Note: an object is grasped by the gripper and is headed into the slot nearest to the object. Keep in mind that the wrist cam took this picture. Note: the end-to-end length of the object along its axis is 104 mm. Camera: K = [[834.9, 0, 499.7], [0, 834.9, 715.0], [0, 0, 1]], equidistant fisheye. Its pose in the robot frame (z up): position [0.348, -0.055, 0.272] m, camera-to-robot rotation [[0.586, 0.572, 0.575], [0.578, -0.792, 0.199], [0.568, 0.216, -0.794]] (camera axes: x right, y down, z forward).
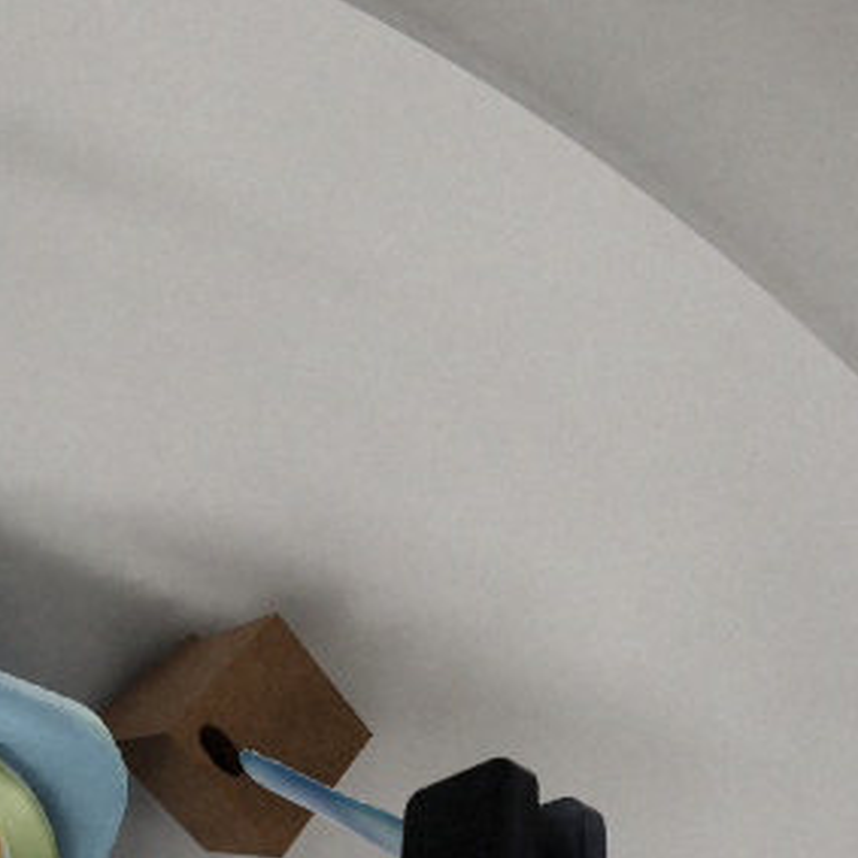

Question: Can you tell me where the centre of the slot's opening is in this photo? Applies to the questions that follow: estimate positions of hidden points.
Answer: [221, 750]

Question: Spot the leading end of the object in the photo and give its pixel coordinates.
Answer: [246, 763]

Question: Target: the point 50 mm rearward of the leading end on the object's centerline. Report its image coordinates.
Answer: [358, 818]

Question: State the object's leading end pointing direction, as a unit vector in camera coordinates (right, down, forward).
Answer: [-0.66, -0.15, 0.74]

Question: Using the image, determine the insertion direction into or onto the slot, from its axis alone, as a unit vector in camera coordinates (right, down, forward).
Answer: [-0.74, 0.09, 0.67]

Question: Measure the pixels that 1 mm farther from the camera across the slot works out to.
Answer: 3.4

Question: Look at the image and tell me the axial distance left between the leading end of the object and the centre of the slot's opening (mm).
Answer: 20.6 mm

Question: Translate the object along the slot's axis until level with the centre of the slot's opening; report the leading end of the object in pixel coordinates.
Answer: [205, 766]

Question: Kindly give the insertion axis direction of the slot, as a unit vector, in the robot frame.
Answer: [0.00, -0.37, -0.93]

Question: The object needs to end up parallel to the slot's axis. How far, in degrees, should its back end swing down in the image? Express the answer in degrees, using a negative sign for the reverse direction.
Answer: -14

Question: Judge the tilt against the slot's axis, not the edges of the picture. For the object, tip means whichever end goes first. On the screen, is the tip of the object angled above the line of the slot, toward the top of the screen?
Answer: Yes

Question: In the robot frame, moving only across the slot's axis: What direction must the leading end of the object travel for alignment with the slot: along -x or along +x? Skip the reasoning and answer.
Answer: +x

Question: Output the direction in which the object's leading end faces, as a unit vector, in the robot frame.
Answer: [-0.05, -0.11, -0.99]

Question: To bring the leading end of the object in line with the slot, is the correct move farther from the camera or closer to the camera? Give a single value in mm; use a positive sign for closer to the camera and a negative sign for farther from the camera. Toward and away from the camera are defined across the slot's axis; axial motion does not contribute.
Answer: -5.3

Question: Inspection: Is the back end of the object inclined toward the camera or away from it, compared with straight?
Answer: The back end is inclined 7° toward the camera.

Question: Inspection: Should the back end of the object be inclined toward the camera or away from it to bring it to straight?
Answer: The back end should be inclined 7° away from the camera.
